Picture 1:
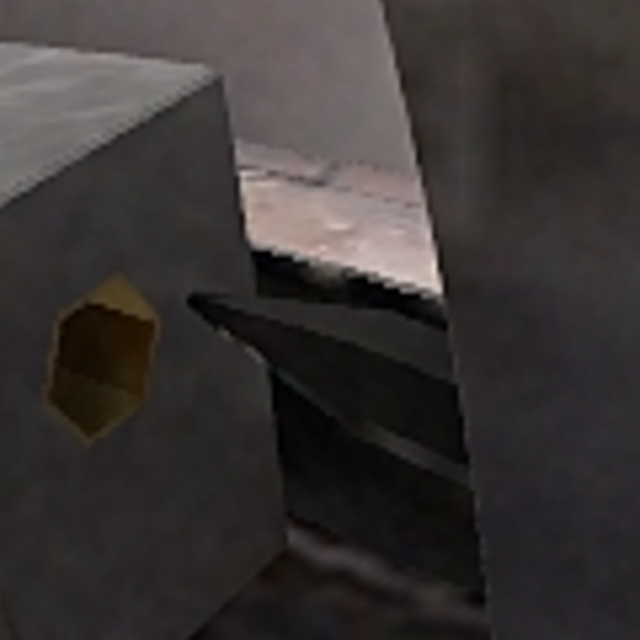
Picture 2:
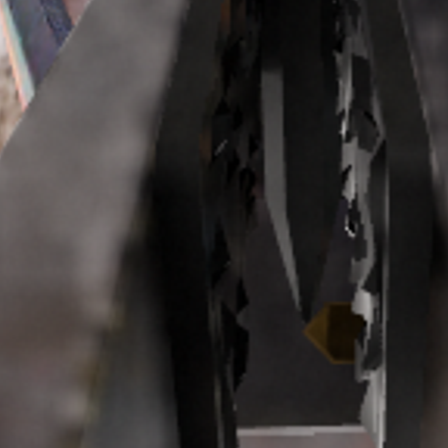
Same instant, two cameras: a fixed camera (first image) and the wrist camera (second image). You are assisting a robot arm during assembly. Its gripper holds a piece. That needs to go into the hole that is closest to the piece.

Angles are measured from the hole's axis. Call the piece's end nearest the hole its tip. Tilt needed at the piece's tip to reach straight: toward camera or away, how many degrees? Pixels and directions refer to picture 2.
Away, 6°
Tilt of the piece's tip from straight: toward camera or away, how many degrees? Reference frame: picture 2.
Toward, 6°
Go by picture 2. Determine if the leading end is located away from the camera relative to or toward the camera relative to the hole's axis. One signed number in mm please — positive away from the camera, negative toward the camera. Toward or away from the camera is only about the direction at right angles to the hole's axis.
-3.1
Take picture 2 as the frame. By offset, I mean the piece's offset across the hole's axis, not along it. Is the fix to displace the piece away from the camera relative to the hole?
Yes
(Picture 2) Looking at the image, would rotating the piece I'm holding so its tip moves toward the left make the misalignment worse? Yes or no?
No
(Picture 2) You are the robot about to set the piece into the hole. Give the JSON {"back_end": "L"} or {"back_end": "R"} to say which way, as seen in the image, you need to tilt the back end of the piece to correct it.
{"back_end": "R"}
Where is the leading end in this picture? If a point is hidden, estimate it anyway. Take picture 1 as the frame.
[189, 298]
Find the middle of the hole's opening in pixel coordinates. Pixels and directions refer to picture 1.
[103, 360]
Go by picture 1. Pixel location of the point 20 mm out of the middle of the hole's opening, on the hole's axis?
[358, 457]
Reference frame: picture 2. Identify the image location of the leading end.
[306, 321]
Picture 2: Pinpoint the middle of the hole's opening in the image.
[355, 330]
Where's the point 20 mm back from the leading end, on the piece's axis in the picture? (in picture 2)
[302, 139]
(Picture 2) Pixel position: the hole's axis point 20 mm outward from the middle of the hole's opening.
[361, 165]
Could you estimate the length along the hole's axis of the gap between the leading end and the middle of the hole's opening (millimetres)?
3.3
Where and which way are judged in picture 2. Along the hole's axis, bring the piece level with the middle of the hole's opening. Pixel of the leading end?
[306, 347]
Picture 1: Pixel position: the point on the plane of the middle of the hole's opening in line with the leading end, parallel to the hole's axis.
[152, 287]
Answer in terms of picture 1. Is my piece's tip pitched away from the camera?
No.
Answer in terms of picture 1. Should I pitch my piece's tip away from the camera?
Yes.
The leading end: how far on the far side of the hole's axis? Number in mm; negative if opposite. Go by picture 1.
2.4
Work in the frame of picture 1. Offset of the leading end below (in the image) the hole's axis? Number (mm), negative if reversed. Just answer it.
-5.6
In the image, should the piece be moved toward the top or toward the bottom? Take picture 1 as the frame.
Bottom
